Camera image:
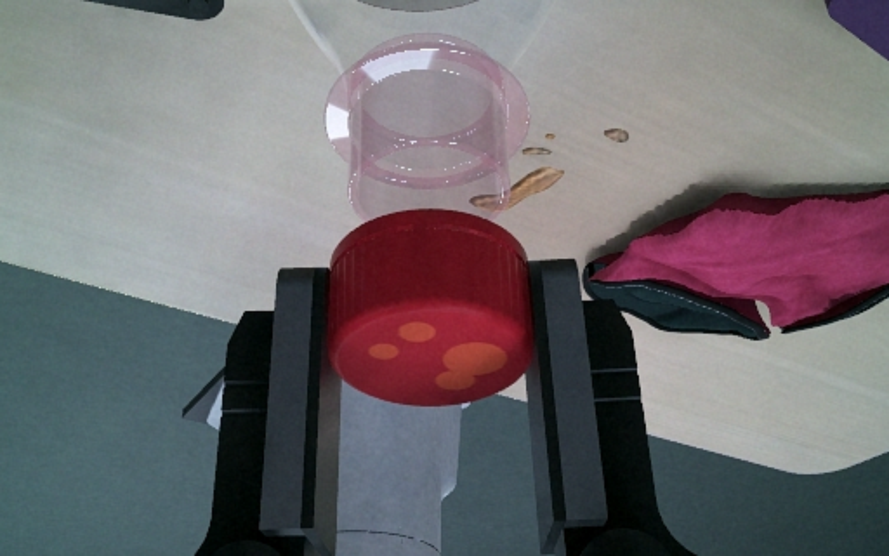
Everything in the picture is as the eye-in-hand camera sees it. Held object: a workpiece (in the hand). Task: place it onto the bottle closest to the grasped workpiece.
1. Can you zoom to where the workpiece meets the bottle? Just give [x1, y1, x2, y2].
[280, 40, 640, 400]
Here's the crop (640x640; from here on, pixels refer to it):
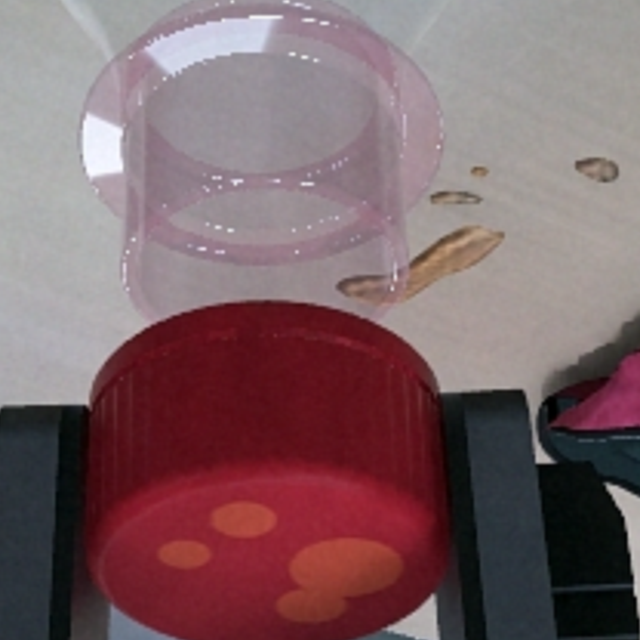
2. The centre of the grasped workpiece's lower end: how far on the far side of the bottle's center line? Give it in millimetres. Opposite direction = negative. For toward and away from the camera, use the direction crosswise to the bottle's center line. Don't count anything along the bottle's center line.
3.3
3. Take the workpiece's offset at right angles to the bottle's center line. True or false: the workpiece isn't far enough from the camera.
False
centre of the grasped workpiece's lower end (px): (265, 410)
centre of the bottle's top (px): (265, 277)
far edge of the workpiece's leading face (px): (266, 504)
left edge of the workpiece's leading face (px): (89, 411)
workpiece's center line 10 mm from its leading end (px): (266, 512)
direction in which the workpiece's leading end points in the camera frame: [-0.01, -0.82, 0.57]
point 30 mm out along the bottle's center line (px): (268, 592)
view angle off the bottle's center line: 52 degrees
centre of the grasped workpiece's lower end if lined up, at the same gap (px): (266, 388)
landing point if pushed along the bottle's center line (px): (265, 300)
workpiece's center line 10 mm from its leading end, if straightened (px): (266, 514)
